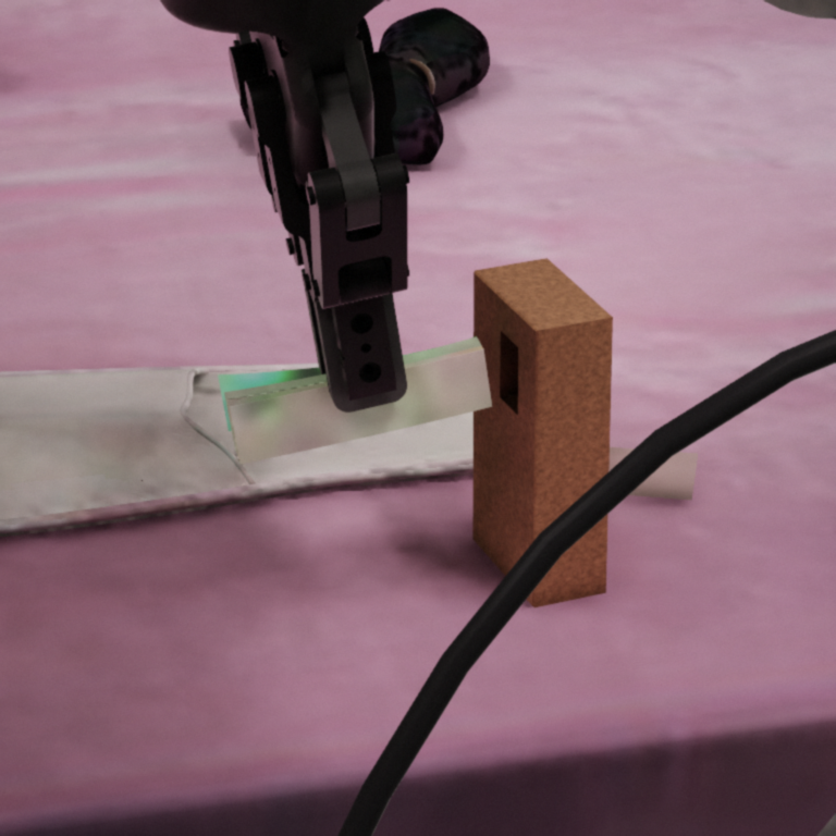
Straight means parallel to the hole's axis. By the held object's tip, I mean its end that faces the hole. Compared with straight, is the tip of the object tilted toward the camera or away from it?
The tip is tilted 13° toward the camera.
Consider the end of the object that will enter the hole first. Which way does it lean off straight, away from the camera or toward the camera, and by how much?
Toward the camera, 13°
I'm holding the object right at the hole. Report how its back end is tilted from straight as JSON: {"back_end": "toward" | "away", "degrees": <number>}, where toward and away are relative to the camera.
{"back_end": "away", "degrees": 13}
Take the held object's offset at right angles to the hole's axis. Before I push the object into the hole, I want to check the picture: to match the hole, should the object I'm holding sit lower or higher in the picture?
lower
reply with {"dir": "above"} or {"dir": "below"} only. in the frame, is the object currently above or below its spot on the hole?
{"dir": "above"}
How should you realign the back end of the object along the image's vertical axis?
Tilt it up
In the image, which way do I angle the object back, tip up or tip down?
Tip down
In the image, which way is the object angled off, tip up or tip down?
Tip up
